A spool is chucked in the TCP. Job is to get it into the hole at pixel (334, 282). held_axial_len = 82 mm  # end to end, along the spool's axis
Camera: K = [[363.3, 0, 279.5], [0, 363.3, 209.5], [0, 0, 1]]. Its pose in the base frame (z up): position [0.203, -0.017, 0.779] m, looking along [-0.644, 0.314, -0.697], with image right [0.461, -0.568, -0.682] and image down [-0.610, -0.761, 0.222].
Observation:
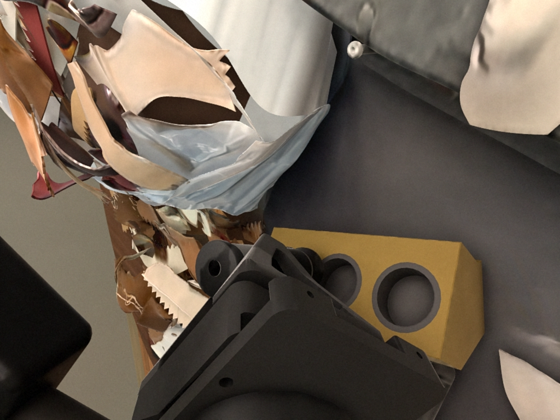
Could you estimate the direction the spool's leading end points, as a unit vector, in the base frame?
[-0.33, -0.19, -0.92]
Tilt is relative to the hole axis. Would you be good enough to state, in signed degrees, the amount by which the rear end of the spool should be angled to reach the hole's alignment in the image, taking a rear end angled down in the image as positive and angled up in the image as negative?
-14.4°
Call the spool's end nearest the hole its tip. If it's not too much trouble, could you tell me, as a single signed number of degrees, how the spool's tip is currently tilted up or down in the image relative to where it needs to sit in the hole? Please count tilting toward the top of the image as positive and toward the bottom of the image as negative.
+14.4°
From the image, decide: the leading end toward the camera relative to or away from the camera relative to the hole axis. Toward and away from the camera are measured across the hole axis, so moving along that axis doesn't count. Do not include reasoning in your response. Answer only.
Away
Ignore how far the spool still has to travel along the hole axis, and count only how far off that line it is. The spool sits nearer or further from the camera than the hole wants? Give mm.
Further, 19 mm.
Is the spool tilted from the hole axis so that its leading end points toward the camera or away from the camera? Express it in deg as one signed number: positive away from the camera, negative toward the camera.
12.2
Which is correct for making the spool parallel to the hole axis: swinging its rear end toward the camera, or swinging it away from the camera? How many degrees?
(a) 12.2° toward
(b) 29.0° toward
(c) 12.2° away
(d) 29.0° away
c
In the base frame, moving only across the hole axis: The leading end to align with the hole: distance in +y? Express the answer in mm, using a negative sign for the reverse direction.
-14
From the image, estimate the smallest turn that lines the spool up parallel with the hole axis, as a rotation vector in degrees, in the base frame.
[-17, 6, 5]
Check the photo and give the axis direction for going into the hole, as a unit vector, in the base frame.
[-0.40, -0.47, -0.78]
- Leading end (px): (305, 270)
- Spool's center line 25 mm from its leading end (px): (283, 269)
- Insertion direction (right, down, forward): [0.62, 0.43, 0.66]
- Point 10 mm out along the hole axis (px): (325, 277)
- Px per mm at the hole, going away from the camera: 1.3
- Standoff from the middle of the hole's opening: 6 mm
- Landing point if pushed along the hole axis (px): (311, 273)
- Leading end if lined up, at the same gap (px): (328, 279)
